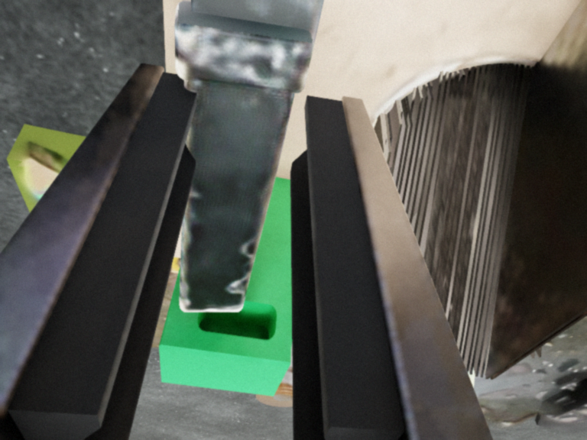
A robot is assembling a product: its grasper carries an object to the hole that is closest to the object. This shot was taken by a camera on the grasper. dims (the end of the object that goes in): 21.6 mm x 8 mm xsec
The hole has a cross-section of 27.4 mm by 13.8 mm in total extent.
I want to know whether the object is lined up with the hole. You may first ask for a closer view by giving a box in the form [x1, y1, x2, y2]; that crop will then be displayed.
[70, 140, 300, 370]
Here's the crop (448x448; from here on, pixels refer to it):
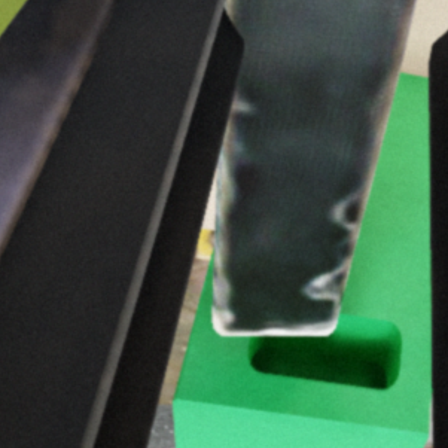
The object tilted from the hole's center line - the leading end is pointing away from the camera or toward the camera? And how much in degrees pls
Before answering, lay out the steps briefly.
If it were straight, the object would be seen about 28° from end-on
It's seen about 29° from end-on
Its back end leans 29 - 28 = 1° away from the camera, so its leading end points toward the camera
Answer: 1 deg toward
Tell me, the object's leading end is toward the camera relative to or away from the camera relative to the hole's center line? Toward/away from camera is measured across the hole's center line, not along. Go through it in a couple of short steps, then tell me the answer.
Leading end at [275, 321], hole at [326, 345]
Gap along the axis ≈ 2.4 mm
Pushed straight in, it lands at [274, 328]
Its miss has a component of 9.5 px away from the camera
Scale that way ≈ 5.05 px/mm
Offset = 9.5 / 5.05 = 1.9 mm
Answer: away
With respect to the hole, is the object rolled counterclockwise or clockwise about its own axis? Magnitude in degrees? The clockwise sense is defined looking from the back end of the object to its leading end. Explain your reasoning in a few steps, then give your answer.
Across its leading end, its midline runs from [214, 321] to [333, 321]
Matched to the hole, that would run from [216, 312] to [333, 330]
So it's rolled about 10° counterclockwise
Answer: 10 deg counterclockwise
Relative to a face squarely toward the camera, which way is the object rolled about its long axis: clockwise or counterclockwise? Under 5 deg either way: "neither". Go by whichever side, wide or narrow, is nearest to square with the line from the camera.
counterclockwise
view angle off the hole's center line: 27 deg
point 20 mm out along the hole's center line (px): [339, 290]
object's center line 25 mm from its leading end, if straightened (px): [285, 246]
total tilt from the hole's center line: 1 deg
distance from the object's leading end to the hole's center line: 10.0 mm
